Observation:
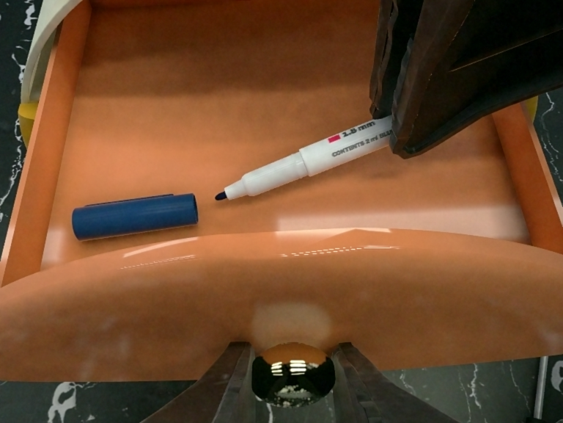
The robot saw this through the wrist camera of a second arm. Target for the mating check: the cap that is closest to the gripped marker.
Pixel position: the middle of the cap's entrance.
(195, 208)
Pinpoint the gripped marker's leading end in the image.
(214, 198)
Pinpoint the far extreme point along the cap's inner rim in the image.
(197, 208)
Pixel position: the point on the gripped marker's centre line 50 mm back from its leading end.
(353, 143)
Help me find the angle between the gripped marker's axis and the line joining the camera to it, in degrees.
79 degrees
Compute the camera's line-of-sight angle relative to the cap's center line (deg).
84 degrees
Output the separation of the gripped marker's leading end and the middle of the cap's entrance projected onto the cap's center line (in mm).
7.3 mm
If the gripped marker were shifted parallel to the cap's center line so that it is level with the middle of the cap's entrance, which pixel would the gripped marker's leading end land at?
(193, 201)
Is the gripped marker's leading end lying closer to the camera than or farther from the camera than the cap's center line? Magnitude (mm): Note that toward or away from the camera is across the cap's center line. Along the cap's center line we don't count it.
Unclear from this view: probably between 10.0 mm closer and 4.0 mm farther. I'd look again from closer, or from another side.
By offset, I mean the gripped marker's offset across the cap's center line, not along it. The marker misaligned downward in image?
No
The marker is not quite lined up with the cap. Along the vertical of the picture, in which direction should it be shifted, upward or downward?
Downward
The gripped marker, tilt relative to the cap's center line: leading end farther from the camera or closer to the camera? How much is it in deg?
farther, 7 degrees
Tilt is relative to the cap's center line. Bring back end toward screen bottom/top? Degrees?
Toward screen bottom, 14°
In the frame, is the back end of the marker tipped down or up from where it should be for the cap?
up
